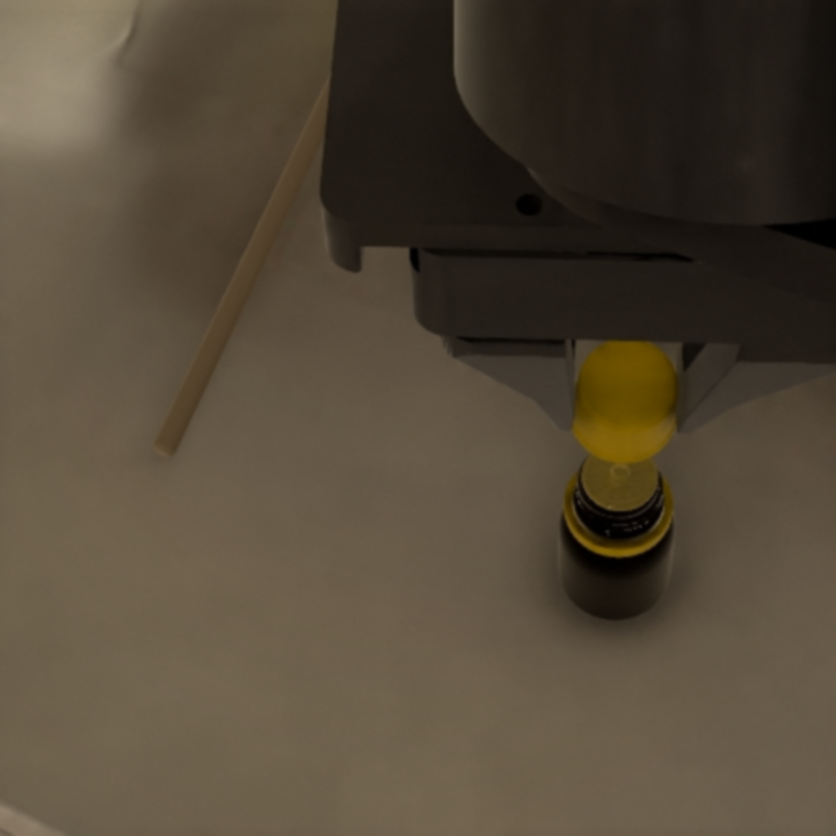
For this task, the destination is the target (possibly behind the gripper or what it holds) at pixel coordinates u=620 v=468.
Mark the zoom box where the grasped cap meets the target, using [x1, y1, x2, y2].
[570, 290, 790, 510]
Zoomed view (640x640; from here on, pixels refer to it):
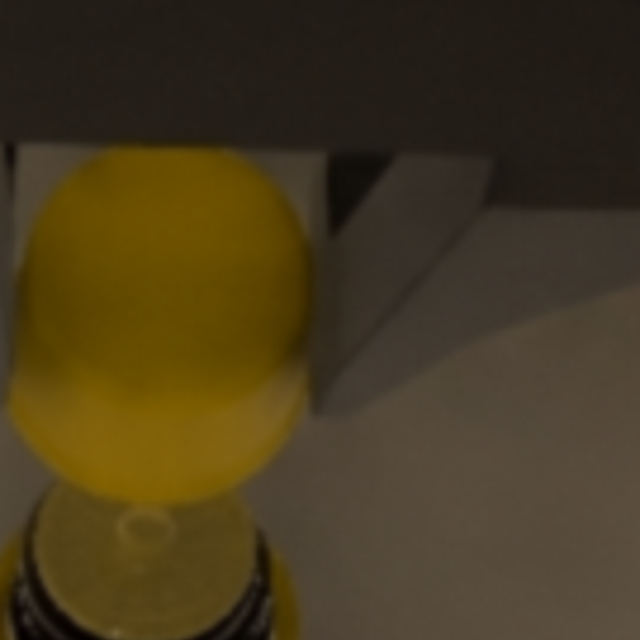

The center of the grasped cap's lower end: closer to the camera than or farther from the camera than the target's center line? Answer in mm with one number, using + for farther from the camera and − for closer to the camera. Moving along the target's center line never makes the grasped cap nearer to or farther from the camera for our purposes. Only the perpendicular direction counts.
7.4

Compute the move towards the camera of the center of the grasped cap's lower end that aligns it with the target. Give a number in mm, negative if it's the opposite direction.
7.4

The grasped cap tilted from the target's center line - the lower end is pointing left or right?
Left

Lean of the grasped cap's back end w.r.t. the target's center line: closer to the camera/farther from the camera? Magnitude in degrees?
Closer, 14°

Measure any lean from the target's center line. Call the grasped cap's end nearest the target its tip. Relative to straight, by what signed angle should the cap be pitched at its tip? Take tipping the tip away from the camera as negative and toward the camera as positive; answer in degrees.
+14°
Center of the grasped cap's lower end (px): (153, 352)
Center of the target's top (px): (147, 520)
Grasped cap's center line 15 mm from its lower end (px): (166, 289)
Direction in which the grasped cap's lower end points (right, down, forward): [0.05, 0.28, 0.96]
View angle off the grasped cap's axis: 16°
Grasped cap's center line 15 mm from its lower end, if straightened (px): (160, 240)
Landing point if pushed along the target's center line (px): (149, 427)
